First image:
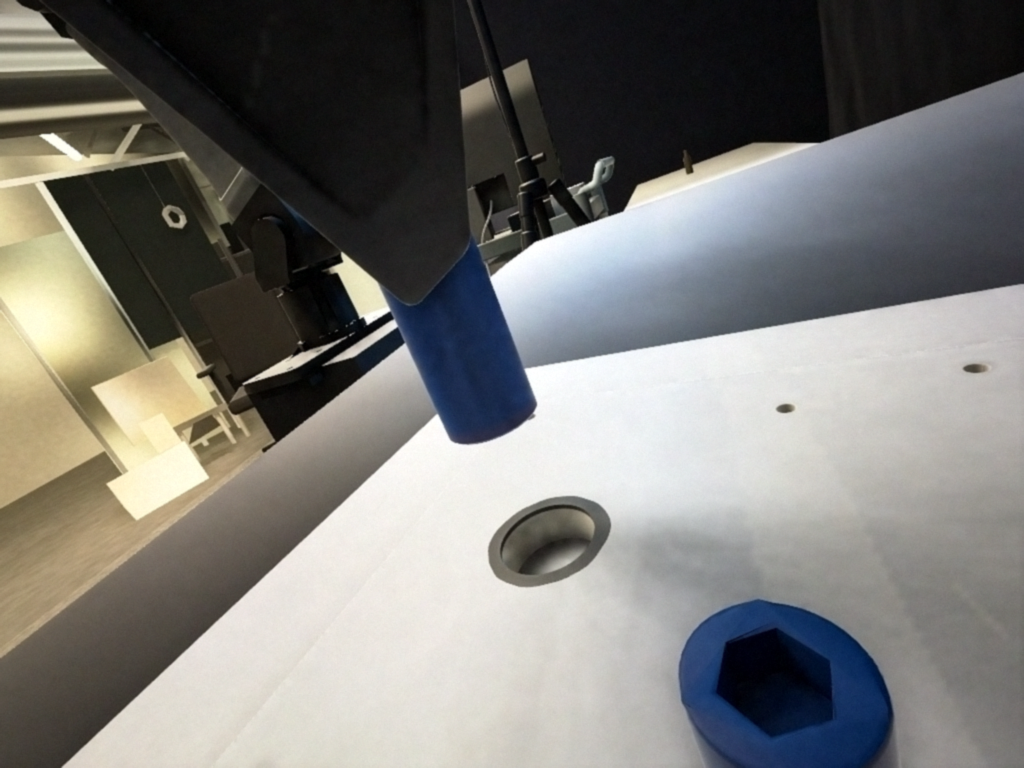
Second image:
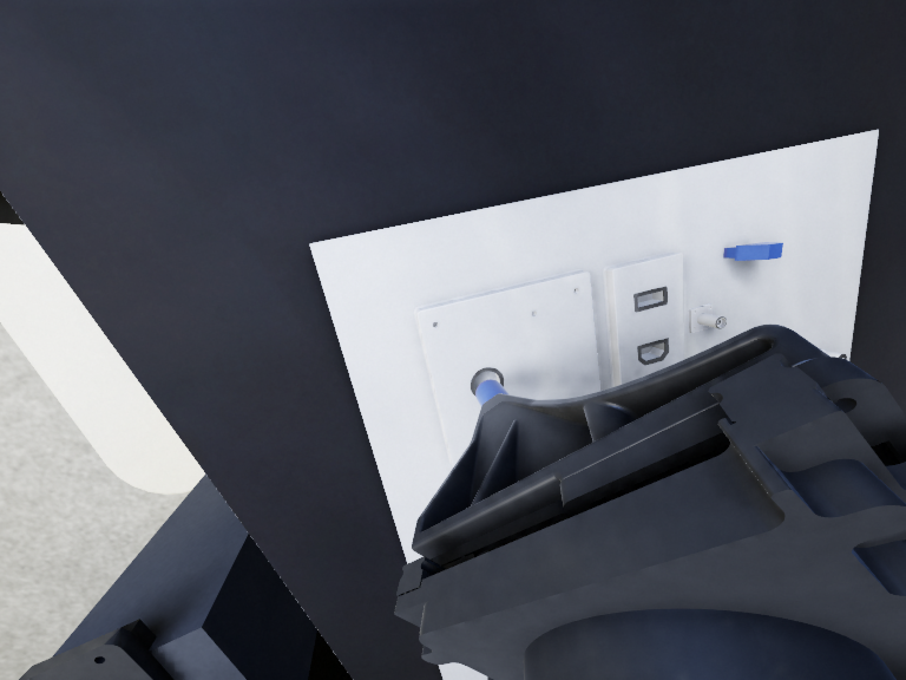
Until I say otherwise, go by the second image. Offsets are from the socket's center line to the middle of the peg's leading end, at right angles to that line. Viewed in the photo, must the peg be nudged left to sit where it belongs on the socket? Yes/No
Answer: No

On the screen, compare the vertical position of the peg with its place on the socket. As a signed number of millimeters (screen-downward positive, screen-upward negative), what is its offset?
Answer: -3 mm

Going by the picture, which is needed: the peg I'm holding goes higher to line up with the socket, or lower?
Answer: lower

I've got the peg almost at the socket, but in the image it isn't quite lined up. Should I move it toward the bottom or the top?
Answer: bottom
